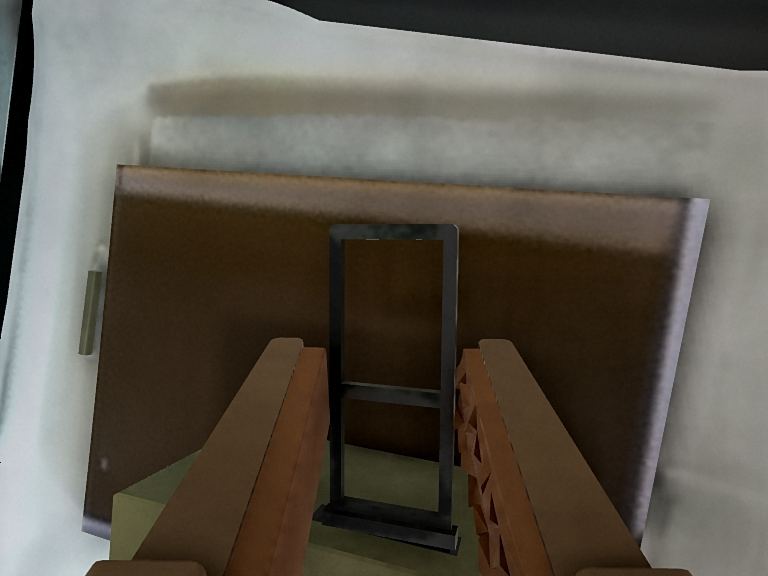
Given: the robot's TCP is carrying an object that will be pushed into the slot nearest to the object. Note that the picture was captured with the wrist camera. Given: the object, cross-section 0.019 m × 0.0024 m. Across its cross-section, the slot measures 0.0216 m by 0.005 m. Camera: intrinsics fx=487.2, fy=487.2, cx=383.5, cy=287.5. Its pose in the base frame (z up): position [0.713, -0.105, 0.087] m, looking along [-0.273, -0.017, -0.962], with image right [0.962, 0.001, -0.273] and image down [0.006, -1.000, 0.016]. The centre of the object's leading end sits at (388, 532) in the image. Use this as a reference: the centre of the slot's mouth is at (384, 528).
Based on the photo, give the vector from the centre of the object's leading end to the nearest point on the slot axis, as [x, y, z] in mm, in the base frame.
[-2.7, 0.3, -9.1]
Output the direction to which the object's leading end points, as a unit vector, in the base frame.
[-0.03, -1.00, -0.07]
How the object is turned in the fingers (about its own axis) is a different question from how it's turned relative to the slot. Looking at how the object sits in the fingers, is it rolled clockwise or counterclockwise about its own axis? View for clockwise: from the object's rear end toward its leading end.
clockwise
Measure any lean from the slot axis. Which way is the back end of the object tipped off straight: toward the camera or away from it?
The back end is tipped toward the camera.
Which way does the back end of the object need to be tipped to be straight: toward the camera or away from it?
The back end needs to be tipped away from the camera.
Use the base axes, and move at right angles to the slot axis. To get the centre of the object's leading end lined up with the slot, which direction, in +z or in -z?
-z
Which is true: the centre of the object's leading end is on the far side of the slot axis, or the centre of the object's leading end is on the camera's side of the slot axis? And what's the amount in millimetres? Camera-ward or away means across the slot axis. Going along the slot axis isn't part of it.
camera's side, 9 mm
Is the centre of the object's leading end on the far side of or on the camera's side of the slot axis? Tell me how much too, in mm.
camera's side, 9 mm
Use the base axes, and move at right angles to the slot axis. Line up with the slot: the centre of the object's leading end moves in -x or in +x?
-x
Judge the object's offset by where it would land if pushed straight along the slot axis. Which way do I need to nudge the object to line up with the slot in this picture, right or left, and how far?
Left, 1 mm
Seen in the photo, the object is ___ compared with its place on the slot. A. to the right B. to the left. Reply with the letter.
A
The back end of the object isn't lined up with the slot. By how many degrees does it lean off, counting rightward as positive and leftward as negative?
-5°
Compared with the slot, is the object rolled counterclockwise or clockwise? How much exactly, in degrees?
clockwise, 1 deg
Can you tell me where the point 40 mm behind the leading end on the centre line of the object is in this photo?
(390, 243)
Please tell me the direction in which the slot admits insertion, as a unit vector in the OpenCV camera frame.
[-0.09, 0.99, 0.04]
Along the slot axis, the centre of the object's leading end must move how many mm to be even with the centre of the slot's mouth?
5 mm
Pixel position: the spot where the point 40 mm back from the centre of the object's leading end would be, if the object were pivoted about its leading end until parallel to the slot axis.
(415, 244)
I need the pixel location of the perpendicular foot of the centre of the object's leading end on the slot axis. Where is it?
(387, 499)
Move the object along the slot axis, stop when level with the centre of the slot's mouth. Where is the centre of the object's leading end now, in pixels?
(385, 564)
